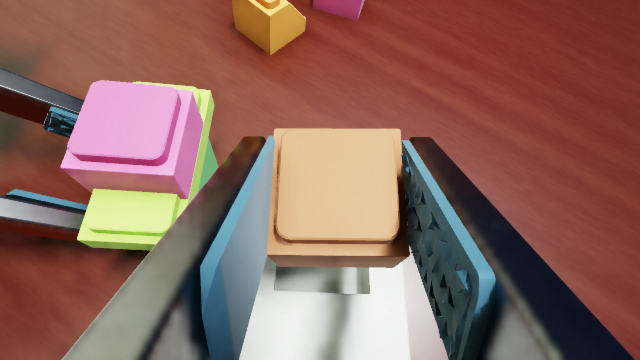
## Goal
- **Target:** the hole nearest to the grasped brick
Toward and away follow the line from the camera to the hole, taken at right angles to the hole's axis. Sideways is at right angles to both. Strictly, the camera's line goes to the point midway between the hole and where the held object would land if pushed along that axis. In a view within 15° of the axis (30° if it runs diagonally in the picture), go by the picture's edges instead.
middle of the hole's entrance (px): (323, 244)
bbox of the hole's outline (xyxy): [273, 199, 370, 294]
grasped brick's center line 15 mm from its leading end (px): (336, 193)
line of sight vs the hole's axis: 16°
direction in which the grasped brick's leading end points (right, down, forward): [0.03, 0.36, 0.93]
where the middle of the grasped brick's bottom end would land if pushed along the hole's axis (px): (321, 244)
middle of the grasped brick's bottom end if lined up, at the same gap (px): (338, 211)
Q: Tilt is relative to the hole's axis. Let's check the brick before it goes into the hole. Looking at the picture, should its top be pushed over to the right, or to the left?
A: Right
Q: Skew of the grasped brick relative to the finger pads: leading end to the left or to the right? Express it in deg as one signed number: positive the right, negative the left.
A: 0
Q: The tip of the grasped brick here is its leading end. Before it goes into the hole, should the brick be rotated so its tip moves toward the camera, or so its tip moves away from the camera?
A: It should be rotated so its tip moves toward the camera.
